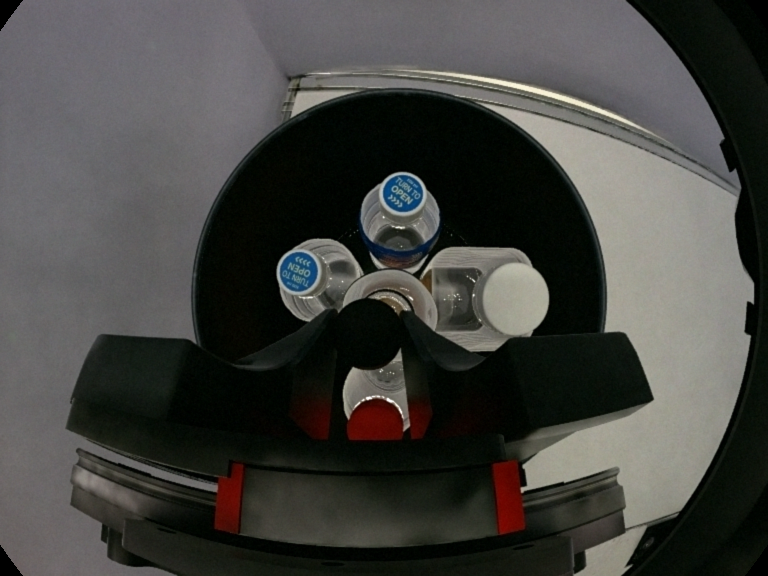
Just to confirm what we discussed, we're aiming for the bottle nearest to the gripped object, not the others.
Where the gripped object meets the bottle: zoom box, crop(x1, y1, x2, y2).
crop(300, 260, 450, 410)
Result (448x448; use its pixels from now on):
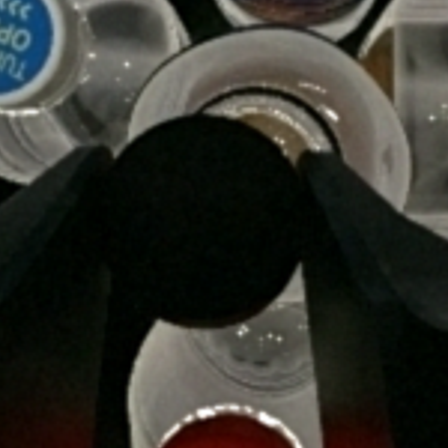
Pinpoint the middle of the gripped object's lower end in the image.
(203, 230)
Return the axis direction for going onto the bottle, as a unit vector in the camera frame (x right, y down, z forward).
[0.06, 0.04, 1.00]
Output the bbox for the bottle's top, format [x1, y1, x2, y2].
[175, 102, 328, 254]
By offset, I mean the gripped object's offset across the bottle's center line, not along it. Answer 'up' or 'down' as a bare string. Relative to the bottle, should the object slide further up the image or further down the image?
up
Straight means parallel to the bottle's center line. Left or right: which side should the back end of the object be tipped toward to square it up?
Left
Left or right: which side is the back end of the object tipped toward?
Right
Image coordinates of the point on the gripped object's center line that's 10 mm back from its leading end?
(201, 214)
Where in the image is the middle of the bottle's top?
(251, 179)
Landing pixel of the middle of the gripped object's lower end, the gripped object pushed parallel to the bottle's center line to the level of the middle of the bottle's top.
(212, 220)
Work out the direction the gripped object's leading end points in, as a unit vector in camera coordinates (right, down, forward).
[-0.02, 0.36, 0.93]
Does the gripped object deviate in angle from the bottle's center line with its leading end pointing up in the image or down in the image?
Down
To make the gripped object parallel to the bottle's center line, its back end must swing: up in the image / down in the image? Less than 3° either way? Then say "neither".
Down
